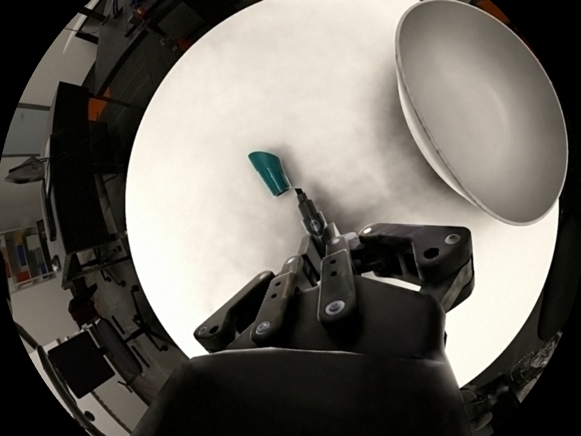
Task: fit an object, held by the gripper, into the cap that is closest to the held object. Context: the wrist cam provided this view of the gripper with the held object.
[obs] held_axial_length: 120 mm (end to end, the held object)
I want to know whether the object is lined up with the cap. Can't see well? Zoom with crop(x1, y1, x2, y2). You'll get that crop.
crop(240, 140, 340, 240)
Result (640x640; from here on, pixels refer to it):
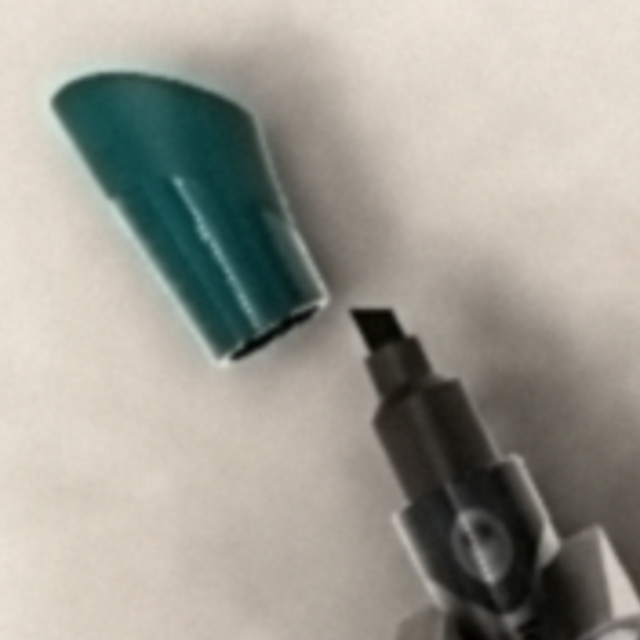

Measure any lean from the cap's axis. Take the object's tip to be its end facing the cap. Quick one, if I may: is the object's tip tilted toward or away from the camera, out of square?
Away

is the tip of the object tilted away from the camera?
yes

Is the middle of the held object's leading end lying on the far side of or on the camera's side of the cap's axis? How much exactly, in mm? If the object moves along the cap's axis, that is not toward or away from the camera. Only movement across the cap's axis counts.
Unclear from this view: probably between 10.0 mm to the camera's side and 6.0 mm to the far side. A closer look or another angle would help.

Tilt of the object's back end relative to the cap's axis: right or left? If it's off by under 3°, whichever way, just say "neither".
Left

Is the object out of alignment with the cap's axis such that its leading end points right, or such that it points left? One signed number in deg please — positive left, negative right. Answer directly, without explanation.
-5.2

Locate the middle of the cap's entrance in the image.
(273, 333)

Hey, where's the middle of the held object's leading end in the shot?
(361, 306)

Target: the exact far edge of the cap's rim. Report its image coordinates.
(278, 337)

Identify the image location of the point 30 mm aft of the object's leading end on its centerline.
(470, 532)

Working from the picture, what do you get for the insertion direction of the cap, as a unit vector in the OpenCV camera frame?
[-0.51, -0.86, -0.01]

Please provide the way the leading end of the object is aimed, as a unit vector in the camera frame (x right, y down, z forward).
[-0.42, -0.90, 0.08]

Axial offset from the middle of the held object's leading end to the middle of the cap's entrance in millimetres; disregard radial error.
3.3 mm

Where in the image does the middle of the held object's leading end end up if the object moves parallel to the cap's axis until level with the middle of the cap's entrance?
(347, 283)
